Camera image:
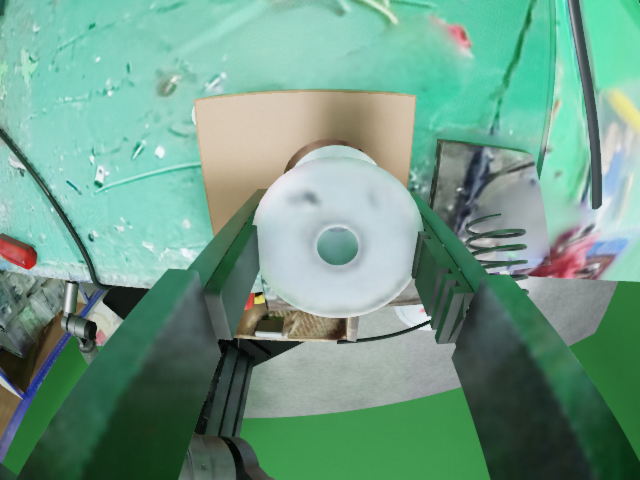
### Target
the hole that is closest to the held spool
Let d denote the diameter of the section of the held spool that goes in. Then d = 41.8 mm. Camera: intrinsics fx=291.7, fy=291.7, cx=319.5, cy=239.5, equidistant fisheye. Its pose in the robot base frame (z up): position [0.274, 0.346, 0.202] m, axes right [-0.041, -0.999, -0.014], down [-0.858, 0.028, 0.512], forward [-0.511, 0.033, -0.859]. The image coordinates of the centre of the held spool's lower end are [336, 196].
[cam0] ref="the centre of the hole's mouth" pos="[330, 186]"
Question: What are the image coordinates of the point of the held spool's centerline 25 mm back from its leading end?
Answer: [337, 210]

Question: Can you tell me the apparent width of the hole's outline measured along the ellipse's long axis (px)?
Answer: 95

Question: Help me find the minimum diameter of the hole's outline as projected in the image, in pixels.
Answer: 89

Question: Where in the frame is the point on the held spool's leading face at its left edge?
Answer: [286, 200]

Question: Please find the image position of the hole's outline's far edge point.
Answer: [333, 228]

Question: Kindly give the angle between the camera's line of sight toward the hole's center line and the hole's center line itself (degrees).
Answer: 20

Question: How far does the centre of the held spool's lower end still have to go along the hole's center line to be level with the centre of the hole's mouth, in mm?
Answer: 12.4 mm

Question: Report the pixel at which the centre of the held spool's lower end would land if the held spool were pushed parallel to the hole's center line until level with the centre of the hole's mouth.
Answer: [335, 185]

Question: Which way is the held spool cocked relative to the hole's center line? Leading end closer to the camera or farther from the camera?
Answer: farther

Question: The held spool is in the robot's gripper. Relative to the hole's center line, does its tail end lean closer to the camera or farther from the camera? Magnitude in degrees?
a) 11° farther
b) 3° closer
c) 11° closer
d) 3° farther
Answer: c

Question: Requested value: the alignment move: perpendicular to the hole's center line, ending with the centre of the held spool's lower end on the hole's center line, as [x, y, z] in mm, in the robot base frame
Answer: [-0.1, 2.4, 0.0]

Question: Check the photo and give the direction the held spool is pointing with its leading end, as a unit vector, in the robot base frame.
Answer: [-0.19, -0.02, -0.98]

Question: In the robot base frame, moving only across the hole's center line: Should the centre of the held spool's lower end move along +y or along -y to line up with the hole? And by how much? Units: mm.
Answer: 2.4 mm +y

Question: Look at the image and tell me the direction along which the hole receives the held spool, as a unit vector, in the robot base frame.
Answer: [0.00, 0.00, -1.00]
